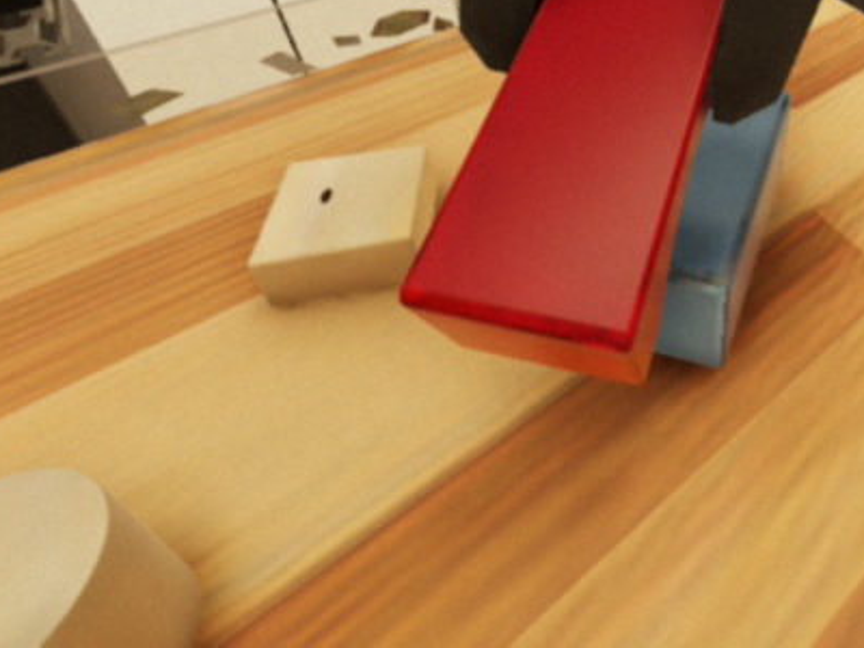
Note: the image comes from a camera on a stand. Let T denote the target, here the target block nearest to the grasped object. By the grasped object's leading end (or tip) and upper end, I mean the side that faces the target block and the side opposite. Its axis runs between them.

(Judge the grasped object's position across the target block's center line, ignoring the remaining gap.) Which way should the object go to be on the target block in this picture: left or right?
right

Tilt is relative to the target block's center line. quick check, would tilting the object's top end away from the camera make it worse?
no

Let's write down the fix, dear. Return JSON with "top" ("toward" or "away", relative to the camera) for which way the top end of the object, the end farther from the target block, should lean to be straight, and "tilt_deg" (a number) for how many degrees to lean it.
{"top": "away", "tilt_deg": 21}

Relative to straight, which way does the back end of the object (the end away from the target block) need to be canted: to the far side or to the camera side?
Far side

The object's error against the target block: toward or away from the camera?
Toward

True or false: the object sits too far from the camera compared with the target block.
False

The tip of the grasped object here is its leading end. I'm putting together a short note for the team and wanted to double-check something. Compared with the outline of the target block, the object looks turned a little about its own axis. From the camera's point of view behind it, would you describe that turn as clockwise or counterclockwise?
Counterclockwise

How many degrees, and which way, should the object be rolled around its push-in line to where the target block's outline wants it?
5° clockwise.

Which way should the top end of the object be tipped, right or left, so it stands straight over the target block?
It should be tipped right.

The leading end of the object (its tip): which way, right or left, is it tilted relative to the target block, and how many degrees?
Right, 2°

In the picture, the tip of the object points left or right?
right
